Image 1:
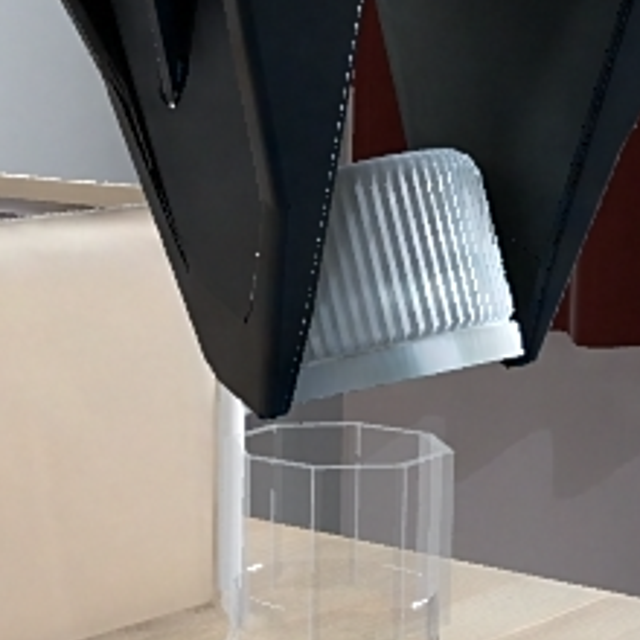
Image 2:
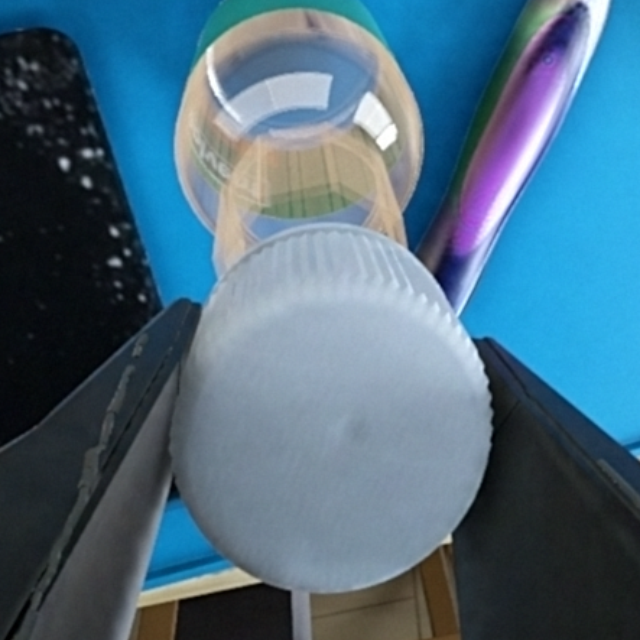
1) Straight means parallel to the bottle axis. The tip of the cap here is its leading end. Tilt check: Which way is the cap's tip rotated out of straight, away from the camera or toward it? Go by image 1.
The tip is rotated 11° toward the camera.
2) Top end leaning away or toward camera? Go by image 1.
away
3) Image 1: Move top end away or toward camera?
toward
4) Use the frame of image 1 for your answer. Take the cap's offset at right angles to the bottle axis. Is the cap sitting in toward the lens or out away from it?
in
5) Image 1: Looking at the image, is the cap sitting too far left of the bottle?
No
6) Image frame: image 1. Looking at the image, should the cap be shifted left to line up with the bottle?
Yes
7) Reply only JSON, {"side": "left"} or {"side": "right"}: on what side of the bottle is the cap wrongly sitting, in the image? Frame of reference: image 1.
{"side": "right"}
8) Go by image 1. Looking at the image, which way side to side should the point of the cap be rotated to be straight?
Left
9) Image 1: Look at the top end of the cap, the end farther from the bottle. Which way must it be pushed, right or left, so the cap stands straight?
Right
